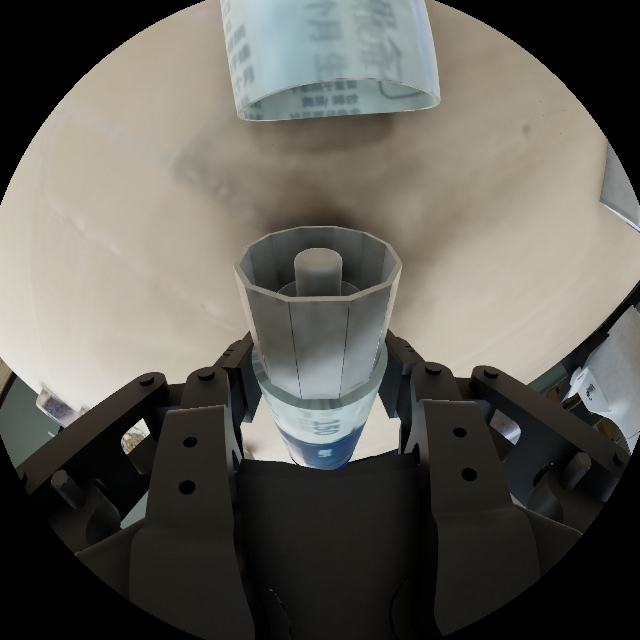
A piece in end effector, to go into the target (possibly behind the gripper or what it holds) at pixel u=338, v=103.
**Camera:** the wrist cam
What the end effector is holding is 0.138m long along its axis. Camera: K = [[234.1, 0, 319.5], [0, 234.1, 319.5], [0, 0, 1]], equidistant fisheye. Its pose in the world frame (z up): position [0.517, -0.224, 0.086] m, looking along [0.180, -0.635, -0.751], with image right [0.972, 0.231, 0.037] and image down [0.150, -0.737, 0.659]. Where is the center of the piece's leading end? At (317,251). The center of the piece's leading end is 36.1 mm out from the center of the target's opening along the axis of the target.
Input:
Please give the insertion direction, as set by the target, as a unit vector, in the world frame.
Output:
[-0.34, 0.94, 0.00]
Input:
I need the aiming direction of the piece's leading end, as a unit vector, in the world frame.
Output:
[-0.24, 0.97, 0.01]
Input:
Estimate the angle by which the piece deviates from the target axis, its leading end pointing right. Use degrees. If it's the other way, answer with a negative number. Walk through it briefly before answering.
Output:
Leading end at (317,251)
50 mm back along its center line: (319,373)
If it were straight, that would be at (333,373)
The difference has a component of 14.0 px left
At about 2.58 px/mm, that's 14.0 / 2.58 = 5.4 mm
Its back end leans asin(5.4 / 50) = 6° that way, so its leading end points right
=> 6
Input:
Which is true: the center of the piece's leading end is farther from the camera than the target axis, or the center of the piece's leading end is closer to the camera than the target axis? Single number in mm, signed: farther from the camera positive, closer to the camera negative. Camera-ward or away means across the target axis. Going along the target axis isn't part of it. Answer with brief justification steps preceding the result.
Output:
Leading end at (317,251), target at (338,103)
Gap along the axis ≈ 36.1 mm
Pushed straight in, it lands at (295,100)
Its miss has a component of 7.9 px closer to the camera
Scale that way ≈ 0.82 px/mm
Offset = 7.9 / 0.82 = 9.6 mm
=> -9.6
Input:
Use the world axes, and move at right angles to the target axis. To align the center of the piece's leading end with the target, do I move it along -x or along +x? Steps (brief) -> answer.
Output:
Move right ≈ 9.0 mm, along [0.94, 0.34, 0.06]
Move farther from the camera ≈ 9.7 mm, along [0.05, 0.02, -1.00]
x: 9.0 × 0.94 + 9.7 × 0.05 = 8.9 mm
=> +x
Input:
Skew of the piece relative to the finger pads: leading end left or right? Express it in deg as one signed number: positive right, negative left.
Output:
-1
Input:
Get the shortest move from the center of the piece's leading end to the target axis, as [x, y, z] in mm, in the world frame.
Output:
[9.0, 3.3, -9.2]
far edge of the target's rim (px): (335,115)
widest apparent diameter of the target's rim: 191 px
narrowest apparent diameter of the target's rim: 36 px
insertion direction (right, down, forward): [-0.12, -0.74, -0.66]
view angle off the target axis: 79 degrees
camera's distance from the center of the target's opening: 6.3 cm
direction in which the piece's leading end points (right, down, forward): [-0.01, -0.74, -0.67]
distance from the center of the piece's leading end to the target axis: 13.2 mm
